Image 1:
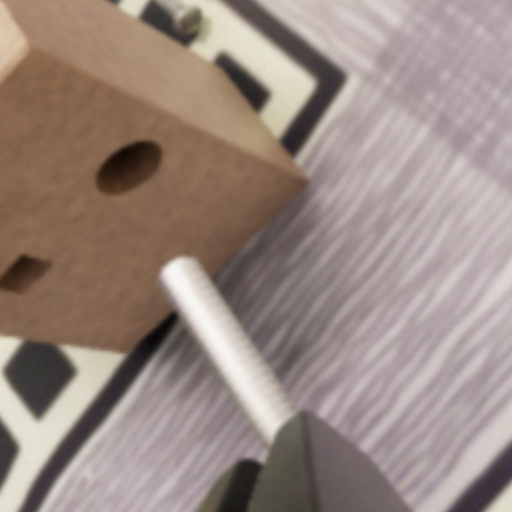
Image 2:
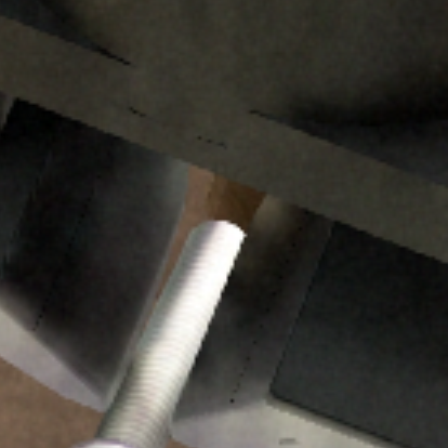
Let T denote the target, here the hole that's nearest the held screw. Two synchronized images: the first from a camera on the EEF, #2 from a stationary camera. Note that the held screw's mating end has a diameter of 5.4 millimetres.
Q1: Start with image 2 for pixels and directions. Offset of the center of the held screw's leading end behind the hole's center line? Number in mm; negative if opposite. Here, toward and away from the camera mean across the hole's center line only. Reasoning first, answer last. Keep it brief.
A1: Image 2: leading end at (220, 246), hole at (259, 199)
Image 1: leading end at (174, 267), hole at (129, 168)
Let g be the gap along the axis, d the offset away from image 2's camera, and s the offset to the right in image 2
s ≈ -1.9 mm
In image 2 it looks 4.7 mm out along the axis: 0.37 g + 0.93 d = 4.7
In image 1 it looks 12.8 mm out along the axis: 0.84 g + 0.47 d - 0.25 s = 12.8
Solving: g = 15.2 mm, d = -1.0 mm
Answer: -1.0
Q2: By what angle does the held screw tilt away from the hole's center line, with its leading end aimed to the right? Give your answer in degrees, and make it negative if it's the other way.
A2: 3
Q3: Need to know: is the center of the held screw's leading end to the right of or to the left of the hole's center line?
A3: Left
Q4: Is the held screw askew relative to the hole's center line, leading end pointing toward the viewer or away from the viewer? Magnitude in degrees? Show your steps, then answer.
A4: If it were straight, the held screw would be seen about 22° from end-on
It's seen about 26° from end-on
Its tail end leans 26 - 22 = 4° away from the viewer, so its leading end points toward the viewer
Answer: Toward, 4°
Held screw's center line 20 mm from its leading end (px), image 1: (264, 403)
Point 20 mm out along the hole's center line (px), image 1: (209, 288)
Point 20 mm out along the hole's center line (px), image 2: (231, 284)
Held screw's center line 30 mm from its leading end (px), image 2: (149, 400)
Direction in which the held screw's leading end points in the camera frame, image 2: [0.14, -0.43, 0.89]
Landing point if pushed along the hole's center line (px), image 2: (242, 183)
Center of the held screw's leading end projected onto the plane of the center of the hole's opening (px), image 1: (115, 177)
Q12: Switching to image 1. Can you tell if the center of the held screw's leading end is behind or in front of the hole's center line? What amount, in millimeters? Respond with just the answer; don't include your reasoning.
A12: Behind, 0.1 mm
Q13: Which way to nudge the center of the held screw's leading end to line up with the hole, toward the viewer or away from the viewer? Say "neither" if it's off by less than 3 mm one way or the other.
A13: neither
